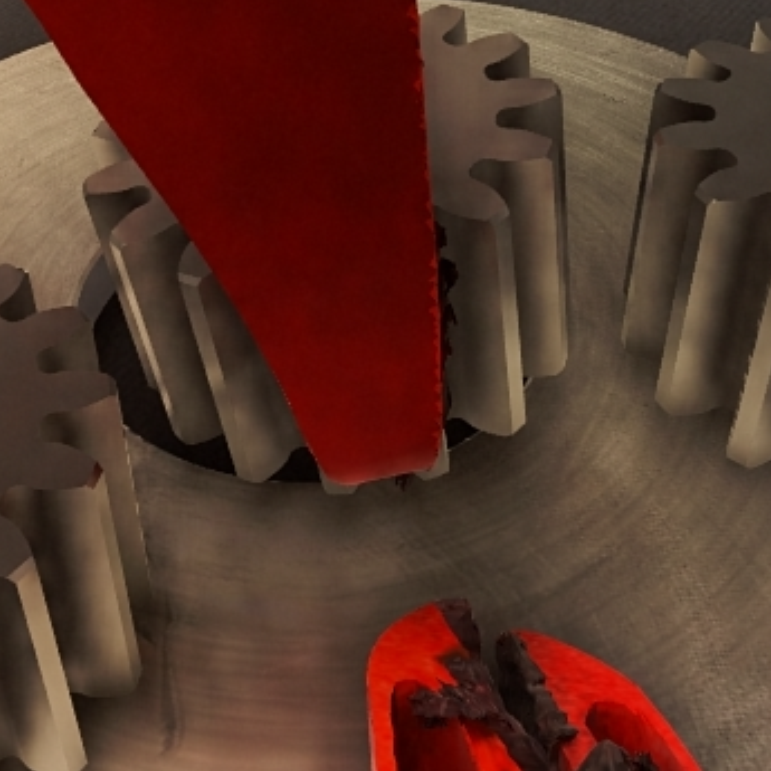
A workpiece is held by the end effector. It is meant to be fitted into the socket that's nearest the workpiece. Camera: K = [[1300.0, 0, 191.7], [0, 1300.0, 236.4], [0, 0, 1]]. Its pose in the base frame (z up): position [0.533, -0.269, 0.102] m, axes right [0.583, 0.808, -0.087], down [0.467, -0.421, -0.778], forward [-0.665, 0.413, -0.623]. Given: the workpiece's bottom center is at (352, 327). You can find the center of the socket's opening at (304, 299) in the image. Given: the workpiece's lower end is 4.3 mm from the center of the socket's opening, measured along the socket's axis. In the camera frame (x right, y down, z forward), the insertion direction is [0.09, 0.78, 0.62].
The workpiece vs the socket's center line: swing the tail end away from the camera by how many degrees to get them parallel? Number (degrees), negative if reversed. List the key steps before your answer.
If it were straight, the workpiece would be seen about 47° from end-on
It's seen about 45° from end-on
Its tail end leans 47 - 45 = 2° closer to the camera, so its bottom points farther from the camera
=> +2
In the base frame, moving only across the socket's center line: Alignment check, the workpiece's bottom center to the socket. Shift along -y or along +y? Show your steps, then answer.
Move right ≈ -4.9 mm, along [0.63, 0.77, 0.00]
Move farther from the camera ≈ 9.2 mm, along [-0.77, 0.63, 0.00]
y: -4.9 × 0.77 + 9.2 × 0.63 = 2.0 mm
=> +y
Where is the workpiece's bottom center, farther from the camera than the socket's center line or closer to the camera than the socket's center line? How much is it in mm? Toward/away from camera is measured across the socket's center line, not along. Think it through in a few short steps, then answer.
Bottom at (352, 327), socket at (304, 299)
Gap along the axis ≈ 4.3 mm
Pushed straight in, it lands at (353, 357)
Its miss has a component of 59.5 px closer to the camera
Scale that way ≈ 6.47 px/mm
Offset = 59.5 / 6.47 = 9.2 mm
=> Closer, 9.2 mm
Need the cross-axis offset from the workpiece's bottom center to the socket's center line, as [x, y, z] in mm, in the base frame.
[-10.2, 2.1, 0.0]
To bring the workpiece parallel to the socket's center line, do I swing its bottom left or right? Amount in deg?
Left, 7°
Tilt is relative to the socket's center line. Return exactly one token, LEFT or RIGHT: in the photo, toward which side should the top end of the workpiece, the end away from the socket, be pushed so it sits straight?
RIGHT
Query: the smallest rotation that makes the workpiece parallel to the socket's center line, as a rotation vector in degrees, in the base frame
[-7, 3, 0]
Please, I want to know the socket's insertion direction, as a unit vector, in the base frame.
[0.00, 0.00, -1.00]
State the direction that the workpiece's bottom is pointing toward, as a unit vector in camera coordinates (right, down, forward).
[0.21, 0.75, 0.63]
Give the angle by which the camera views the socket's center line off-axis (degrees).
48°
